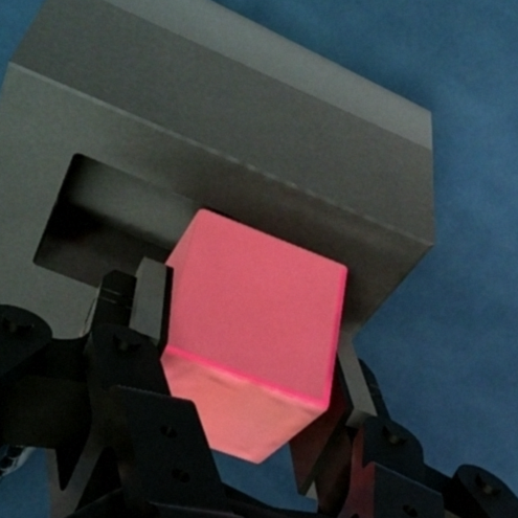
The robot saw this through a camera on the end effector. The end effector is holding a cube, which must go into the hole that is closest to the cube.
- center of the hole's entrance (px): (133, 243)
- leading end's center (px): (245, 275)
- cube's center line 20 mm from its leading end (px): (229, 348)
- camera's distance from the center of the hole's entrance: 20.9 cm
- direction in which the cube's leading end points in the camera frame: [0.16, -0.79, 0.59]
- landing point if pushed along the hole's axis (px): (247, 263)
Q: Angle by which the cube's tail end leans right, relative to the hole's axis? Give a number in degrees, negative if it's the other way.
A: -0.9
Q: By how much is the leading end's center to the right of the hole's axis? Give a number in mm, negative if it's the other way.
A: 27.3
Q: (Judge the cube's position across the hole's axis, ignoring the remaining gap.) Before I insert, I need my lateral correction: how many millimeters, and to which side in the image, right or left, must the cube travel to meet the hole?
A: 27.3 mm, left
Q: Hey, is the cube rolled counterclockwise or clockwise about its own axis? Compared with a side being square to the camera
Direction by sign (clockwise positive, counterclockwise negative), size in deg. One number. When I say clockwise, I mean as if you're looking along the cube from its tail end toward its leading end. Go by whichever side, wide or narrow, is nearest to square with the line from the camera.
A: 15.4
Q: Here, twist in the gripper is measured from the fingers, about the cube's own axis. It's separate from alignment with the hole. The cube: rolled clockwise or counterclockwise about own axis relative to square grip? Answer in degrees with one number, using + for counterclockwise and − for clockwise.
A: -0.7
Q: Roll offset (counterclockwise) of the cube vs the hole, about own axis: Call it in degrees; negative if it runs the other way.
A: -0.2
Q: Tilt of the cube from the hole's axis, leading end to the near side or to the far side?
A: near side
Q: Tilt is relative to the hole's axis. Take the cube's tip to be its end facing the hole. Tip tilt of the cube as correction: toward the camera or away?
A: As correction, the tip should be tilted 8.7° away from the camera.
